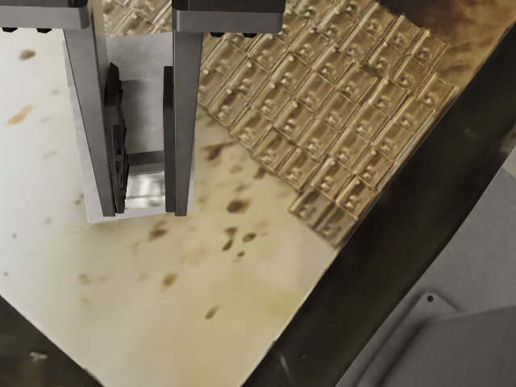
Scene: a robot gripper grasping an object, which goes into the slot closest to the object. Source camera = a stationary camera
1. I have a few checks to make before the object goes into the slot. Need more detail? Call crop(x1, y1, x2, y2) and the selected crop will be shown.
crop(90, 120, 190, 220)
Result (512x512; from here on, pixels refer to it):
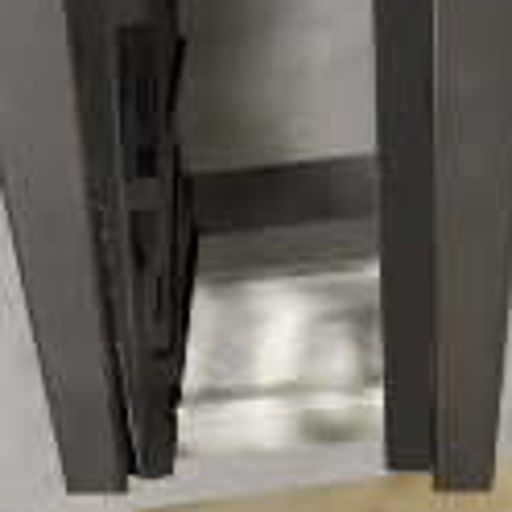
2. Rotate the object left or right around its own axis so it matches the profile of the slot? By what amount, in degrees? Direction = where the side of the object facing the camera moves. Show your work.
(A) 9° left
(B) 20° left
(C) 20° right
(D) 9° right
Across its leading end, its midline runs from (170, 295) to (405, 273)
Matched to the slot, that would run from (167, 283) to (406, 285)
So it's rolled about 9° left
Final answer: D
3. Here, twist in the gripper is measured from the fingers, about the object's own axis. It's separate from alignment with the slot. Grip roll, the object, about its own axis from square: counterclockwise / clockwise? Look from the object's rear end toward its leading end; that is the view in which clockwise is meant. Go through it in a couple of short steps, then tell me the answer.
Across its leading end, its midline runs from (170, 295) to (405, 273)
Square in the fingers, that would run from (167, 283) to (406, 284)
So it's rolled about 8° counterclockwise
Final answer: counterclockwise
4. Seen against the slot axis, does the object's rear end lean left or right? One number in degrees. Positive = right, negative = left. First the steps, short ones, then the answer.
Leading end at (287, 284)
10 mm back along its center line: (282, 397)
If it were straight, that would be at (310, 397)
The difference has a component of 27.4 px left
At about 15.52 px/mm, that's 27.4 / 15.52 = 1.8 mm
Its rear end leans asin(1.8 / 10) = 10° that way, so its leading end points right
Final answer: -10
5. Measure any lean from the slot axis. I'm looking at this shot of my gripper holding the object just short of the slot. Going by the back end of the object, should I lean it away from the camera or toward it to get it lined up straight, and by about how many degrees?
Away from the camera, 2°
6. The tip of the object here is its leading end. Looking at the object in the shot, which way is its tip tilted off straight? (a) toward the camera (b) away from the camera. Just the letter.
b
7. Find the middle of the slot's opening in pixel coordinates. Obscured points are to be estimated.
(269, 197)
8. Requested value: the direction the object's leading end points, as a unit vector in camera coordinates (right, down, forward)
[-0.07, -0.75, 0.66]
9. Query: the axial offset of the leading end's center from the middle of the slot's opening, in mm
8.0 mm
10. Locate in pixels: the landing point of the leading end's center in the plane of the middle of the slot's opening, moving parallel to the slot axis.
(270, 197)
